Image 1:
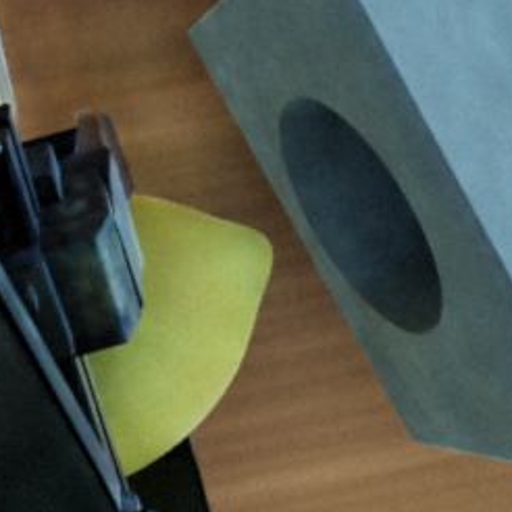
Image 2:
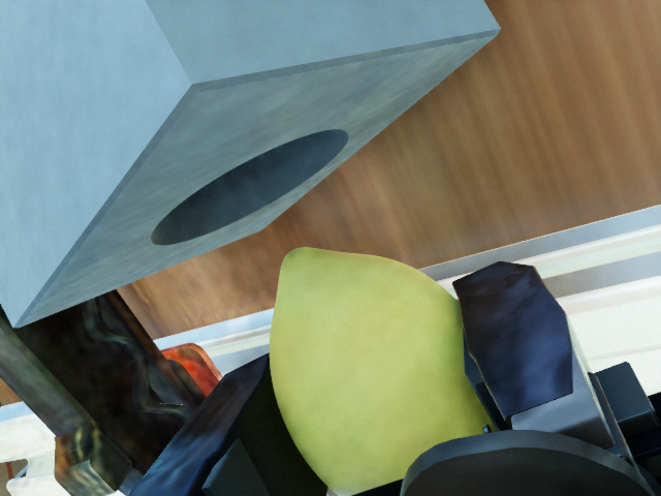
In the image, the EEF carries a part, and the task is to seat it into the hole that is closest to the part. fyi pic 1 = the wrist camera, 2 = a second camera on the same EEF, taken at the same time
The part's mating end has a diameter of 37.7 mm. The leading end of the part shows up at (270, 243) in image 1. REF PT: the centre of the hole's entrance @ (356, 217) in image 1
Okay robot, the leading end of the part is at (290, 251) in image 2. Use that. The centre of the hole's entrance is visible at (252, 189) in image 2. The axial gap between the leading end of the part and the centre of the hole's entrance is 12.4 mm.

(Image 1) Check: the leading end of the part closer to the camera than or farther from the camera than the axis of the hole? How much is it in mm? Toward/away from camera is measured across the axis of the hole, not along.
2.7 mm farther
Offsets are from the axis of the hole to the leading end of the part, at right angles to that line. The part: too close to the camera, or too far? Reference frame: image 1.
Too far
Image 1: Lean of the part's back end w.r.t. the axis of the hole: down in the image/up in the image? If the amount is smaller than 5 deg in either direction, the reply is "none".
none
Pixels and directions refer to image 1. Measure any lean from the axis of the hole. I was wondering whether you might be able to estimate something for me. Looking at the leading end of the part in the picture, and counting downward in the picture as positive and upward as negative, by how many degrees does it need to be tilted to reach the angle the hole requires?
-4°
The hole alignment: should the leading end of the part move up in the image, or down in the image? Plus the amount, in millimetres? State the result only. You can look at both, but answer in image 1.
3.2 mm down
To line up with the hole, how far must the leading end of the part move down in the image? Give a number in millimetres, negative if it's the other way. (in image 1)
3.2
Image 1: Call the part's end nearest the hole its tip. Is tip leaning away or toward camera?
toward
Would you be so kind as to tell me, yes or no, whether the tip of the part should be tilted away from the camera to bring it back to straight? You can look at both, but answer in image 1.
Yes
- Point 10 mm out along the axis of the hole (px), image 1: (299, 251)
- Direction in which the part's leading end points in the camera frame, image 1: [0.89, -0.45, 0.06]
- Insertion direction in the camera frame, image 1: [0.84, -0.48, 0.25]
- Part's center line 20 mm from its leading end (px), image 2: (354, 338)
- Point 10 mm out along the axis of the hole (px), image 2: (280, 238)
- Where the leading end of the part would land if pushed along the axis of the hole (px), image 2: (257, 192)
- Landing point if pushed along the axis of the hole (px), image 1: (339, 202)
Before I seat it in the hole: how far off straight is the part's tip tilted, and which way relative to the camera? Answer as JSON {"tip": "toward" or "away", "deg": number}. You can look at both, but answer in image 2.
{"tip": "toward", "deg": 9}
